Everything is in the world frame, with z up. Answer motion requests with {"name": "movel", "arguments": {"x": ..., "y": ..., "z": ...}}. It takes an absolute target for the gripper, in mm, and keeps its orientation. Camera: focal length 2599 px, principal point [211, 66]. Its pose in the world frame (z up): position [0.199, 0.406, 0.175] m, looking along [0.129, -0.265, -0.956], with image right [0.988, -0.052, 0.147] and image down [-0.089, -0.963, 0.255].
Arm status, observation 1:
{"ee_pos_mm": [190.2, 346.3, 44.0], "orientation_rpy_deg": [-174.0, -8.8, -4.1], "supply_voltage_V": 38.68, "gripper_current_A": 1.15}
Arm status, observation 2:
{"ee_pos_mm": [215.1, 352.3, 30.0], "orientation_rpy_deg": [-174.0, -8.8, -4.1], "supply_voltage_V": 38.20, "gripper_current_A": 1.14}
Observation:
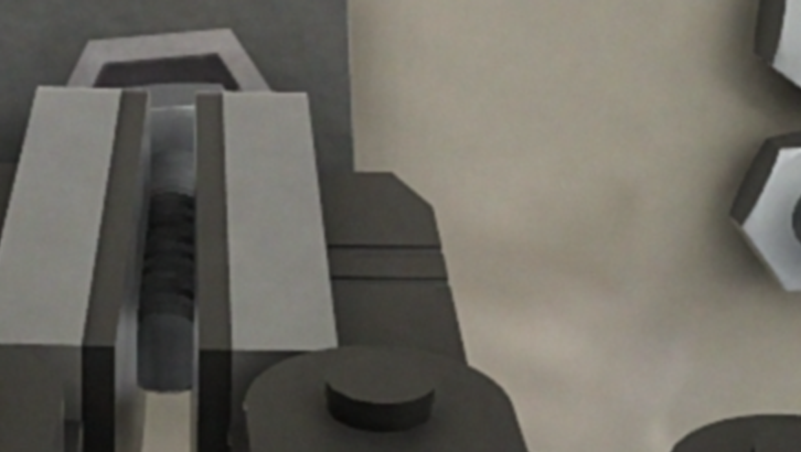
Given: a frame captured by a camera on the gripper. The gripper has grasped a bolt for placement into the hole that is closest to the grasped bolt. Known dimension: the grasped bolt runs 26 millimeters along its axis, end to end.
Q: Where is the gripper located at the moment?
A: [215.1, 352.3, 30.0]
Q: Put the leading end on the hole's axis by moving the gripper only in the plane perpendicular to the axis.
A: {"name": "movel", "arguments": {"x": 214.8, "y": 352.3, "z": 30.0}}
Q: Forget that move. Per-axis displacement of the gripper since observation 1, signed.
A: [24.9, 6.0, -14.0]
